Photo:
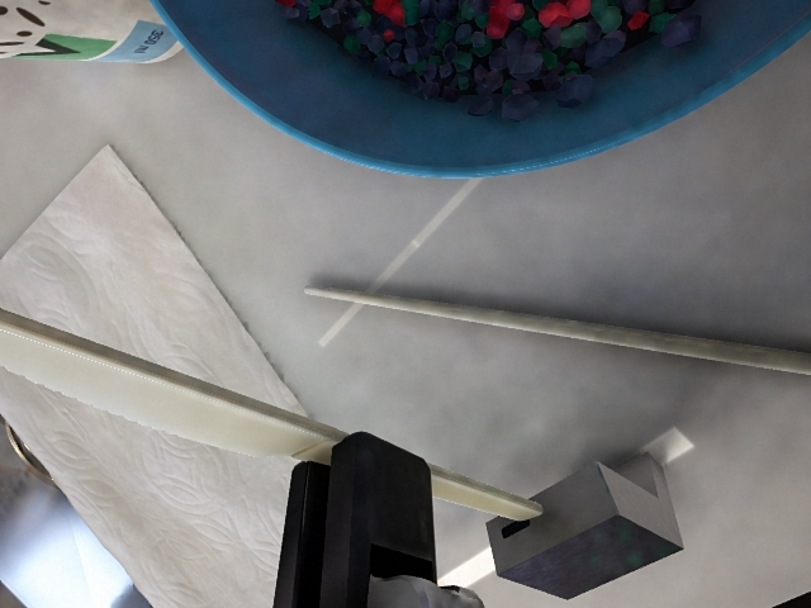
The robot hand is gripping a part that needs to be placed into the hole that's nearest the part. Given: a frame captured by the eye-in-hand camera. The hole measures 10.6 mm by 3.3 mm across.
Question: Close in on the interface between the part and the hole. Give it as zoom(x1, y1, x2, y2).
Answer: zoom(450, 420, 620, 590)
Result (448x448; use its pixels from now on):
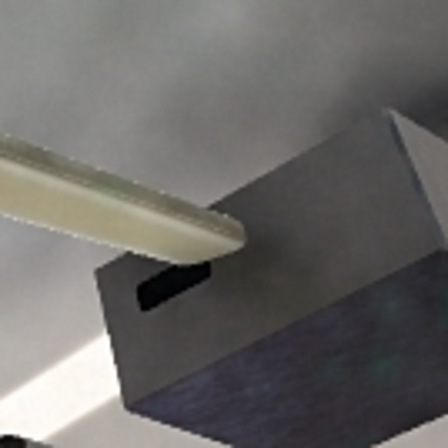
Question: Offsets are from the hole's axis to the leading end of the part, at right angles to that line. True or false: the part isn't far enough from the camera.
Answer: True
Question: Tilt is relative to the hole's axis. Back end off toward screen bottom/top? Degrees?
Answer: Toward screen bottom, 4°
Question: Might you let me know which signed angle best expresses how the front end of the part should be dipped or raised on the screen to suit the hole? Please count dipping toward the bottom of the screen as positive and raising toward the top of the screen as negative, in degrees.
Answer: +4°
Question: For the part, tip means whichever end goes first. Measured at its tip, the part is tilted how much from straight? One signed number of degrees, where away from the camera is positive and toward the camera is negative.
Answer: +7°
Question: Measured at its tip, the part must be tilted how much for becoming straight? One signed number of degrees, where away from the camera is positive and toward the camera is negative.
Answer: -7°
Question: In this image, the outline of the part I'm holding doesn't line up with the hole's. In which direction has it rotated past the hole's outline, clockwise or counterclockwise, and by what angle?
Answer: Clockwise, 6°.
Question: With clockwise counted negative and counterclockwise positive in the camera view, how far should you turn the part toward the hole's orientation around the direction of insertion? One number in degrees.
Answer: +6°
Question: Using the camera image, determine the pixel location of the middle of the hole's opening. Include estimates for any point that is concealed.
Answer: [173, 281]
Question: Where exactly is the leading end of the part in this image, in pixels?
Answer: [218, 246]
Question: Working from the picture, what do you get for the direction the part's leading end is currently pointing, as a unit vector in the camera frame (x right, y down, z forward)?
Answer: [0.68, 0.42, 0.60]
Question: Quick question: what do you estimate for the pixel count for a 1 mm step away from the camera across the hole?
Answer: 7.2
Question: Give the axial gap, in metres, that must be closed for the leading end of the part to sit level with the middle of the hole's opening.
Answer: 0.0007 m
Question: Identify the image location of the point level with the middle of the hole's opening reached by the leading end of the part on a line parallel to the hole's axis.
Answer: [222, 247]
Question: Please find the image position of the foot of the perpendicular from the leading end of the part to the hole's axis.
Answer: [169, 279]
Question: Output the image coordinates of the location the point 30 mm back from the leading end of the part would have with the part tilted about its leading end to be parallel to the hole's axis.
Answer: [37, 162]
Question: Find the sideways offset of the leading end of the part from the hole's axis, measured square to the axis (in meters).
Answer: 0.0074 m
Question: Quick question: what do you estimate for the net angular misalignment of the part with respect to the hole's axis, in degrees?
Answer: 8°
